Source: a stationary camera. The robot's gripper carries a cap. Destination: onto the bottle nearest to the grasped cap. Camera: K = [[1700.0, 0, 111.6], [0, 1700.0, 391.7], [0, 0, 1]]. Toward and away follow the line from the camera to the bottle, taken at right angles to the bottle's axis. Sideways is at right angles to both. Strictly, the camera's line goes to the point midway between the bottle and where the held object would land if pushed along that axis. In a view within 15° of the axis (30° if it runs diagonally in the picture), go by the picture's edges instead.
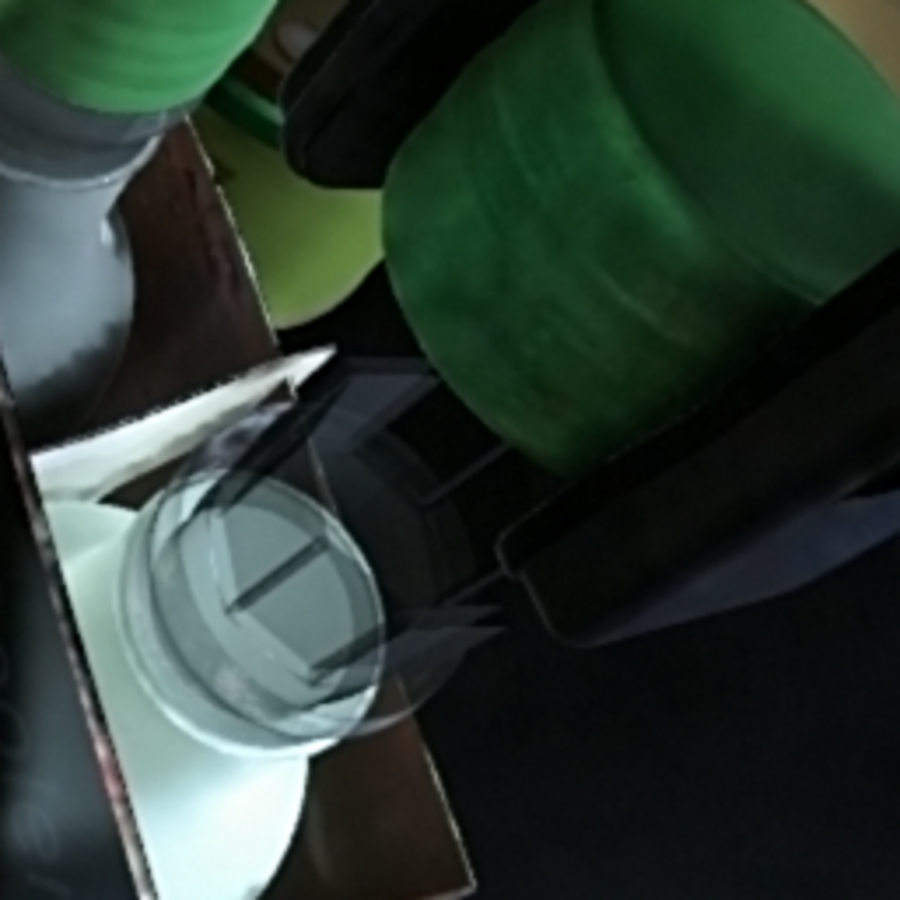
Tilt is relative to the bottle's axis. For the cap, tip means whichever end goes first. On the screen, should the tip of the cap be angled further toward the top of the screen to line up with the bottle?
Yes
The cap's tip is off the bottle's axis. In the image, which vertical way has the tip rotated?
Down
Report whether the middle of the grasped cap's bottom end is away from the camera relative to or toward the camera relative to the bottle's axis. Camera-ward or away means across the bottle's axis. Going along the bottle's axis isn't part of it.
Toward
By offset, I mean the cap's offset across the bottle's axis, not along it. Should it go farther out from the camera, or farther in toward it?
Farther out from the camera, 2.1 mm.
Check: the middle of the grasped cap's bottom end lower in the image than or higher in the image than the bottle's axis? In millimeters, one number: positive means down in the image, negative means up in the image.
-4.2
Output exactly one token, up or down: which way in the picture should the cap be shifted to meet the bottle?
down
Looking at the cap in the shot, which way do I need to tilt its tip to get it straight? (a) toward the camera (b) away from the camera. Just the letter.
b
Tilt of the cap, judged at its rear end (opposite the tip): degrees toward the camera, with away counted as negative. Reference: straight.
-9°
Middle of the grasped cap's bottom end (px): (555, 306)
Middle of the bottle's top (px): (426, 488)
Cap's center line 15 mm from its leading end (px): (745, 143)
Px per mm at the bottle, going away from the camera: 11.5
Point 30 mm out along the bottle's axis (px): (719, 279)
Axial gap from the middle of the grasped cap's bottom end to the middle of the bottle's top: 21.7 mm
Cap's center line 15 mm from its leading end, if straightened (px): (731, 167)
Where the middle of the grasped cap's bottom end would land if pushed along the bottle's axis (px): (368, 453)
